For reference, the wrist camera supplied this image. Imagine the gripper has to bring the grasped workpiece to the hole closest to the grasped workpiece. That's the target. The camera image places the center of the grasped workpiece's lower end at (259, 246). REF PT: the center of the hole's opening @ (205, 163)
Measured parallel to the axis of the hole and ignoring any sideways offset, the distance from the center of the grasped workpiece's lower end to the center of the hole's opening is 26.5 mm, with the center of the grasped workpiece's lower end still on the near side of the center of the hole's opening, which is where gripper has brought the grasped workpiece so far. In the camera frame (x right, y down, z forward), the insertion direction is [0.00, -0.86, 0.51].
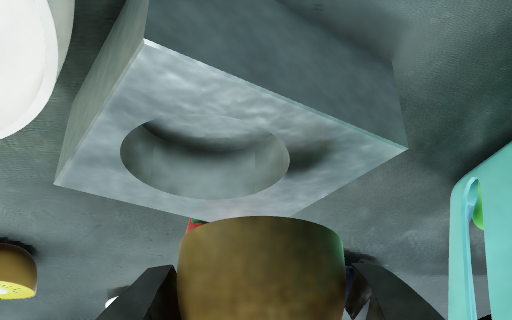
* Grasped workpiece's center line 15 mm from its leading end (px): (260, 299)
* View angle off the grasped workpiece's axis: 69.2°
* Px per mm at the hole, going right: 3.2
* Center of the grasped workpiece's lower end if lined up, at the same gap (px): (200, 244)
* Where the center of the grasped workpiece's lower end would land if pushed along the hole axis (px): (258, 165)
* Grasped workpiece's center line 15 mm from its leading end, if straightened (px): (260, 299)
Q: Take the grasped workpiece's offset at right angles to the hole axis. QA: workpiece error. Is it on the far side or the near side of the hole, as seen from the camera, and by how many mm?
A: Far side, 0.9 mm
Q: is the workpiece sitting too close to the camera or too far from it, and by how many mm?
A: too far from the camera, 0.9 mm
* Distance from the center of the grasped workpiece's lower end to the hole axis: 16.8 mm
